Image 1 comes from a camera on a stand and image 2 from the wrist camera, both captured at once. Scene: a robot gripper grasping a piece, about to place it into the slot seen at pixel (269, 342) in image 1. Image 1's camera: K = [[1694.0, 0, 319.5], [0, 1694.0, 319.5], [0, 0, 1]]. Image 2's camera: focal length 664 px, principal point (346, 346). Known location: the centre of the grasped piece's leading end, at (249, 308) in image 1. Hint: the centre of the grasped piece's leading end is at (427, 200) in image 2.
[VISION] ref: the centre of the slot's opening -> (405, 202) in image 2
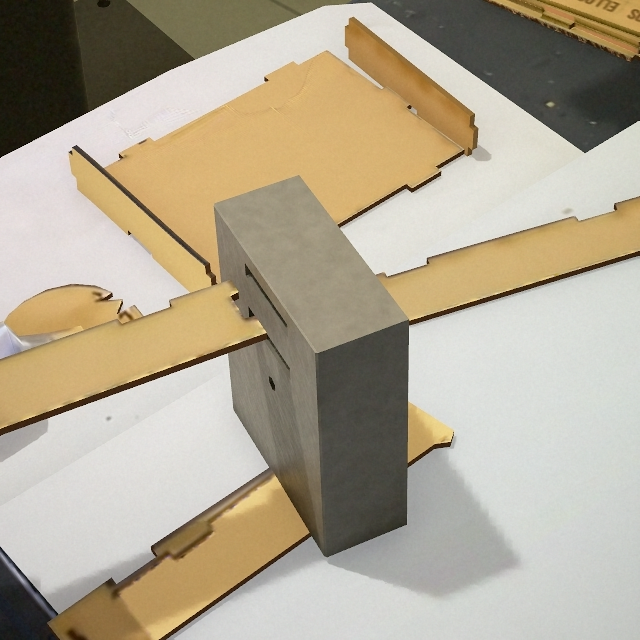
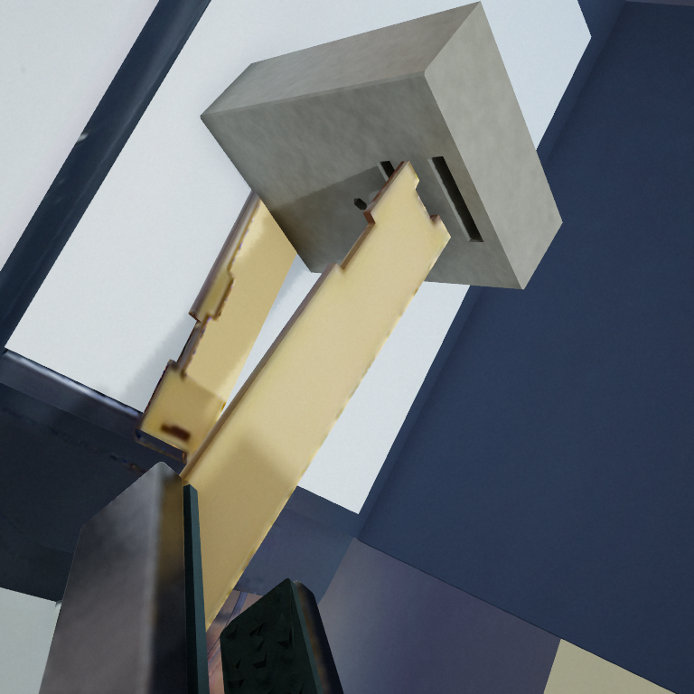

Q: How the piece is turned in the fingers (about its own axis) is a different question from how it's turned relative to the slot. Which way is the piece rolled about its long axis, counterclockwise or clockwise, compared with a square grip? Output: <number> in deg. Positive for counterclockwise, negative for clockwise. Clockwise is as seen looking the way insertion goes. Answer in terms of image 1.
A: -11

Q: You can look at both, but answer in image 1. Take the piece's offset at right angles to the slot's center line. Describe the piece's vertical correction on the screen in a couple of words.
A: Move it down

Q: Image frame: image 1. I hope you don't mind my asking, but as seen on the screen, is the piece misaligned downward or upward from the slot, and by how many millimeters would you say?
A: Upward, 11 mm

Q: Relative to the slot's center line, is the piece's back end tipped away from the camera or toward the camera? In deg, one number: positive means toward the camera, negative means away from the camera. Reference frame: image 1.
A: +1

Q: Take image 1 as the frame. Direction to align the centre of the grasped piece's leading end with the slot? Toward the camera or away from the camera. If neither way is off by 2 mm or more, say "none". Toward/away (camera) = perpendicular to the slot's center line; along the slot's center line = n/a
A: Away

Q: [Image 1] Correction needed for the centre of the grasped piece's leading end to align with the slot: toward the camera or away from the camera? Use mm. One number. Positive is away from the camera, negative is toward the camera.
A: +6
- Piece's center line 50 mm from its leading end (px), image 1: (80, 367)
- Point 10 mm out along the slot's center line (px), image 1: (236, 354)
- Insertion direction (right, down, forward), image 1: [0.90, -0.33, 0.29]
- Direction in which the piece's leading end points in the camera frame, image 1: [0.90, -0.32, 0.31]
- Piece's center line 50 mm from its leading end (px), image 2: (325, 352)
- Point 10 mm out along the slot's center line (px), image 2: (386, 228)
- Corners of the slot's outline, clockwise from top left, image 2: (375, 161), (389, 160), (432, 240), (419, 240)
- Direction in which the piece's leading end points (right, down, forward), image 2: [0.50, -0.77, 0.40]
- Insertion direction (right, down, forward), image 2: [0.52, -0.76, 0.39]
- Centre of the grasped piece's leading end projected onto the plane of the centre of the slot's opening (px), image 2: (434, 190)
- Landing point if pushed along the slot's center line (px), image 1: (261, 304)
